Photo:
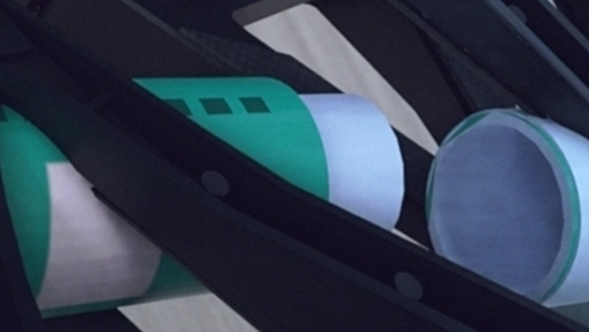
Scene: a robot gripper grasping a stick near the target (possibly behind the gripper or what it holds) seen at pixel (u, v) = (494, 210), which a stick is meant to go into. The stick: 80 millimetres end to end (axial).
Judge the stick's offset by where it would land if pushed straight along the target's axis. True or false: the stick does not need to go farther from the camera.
True
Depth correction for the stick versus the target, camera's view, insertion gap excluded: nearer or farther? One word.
nearer
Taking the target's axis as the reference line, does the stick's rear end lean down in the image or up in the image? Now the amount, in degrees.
down, 1°
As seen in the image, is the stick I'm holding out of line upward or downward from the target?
upward
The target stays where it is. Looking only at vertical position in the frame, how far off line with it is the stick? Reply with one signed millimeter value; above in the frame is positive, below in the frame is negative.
+5.6 mm
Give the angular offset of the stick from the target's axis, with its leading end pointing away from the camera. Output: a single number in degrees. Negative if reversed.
1
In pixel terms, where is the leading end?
(348,174)
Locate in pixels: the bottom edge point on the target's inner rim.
(502,298)
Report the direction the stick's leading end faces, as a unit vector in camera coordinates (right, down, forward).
[0.84, -0.02, 0.54]
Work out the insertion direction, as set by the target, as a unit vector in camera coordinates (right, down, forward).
[0.85, -0.01, 0.53]
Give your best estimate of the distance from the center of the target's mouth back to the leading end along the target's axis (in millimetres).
15.1 mm
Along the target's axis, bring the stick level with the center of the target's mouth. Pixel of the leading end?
(438,169)
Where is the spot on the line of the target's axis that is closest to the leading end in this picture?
(401,218)
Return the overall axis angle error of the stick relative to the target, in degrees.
1°
